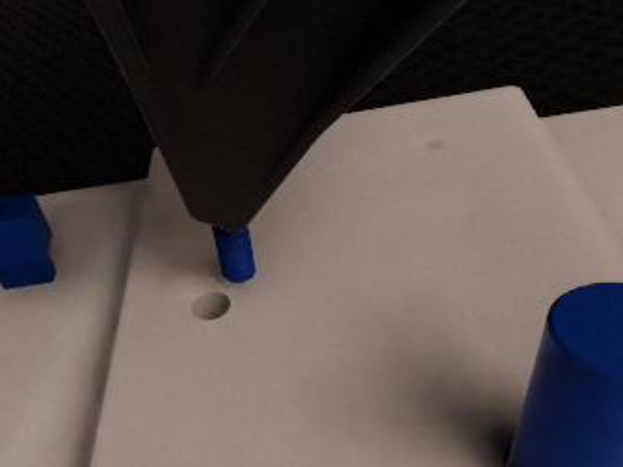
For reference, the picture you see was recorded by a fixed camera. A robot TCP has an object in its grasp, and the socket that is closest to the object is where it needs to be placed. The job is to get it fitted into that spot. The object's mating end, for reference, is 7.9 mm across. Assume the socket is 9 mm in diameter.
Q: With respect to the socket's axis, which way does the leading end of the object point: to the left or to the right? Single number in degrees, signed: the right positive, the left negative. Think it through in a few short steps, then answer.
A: Leading end at (239, 272)
10 mm back along its center line: (232, 241)
If it were straight, that would be at (232, 241)
The difference has a component of 0.3 px to the right
At about 4.43 px/mm, that's 0.3 / 4.43 = 0.1 mm
Its top leans asin(0.1 / 10) = 1° that way, so its leading end points to the left
So: -1
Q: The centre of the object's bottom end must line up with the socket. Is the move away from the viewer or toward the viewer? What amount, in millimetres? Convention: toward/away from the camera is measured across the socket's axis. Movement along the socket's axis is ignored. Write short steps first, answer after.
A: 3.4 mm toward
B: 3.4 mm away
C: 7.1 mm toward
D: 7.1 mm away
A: Leading end at (239, 272), socket at (210, 305)
Gap along the axis ≈ 1.6 mm
Pushed straight in, it lands at (240, 277)
Its miss has a component of 20.8 px away from the viewer
Scale that way ≈ 2.91 px/mm
Offset = 20.8 / 2.91 = 7.1 mm
So: C
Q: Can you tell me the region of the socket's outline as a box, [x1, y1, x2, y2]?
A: [191, 291, 229, 319]
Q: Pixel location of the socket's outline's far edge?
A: (207, 292)
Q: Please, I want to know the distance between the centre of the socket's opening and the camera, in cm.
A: 14.8 cm
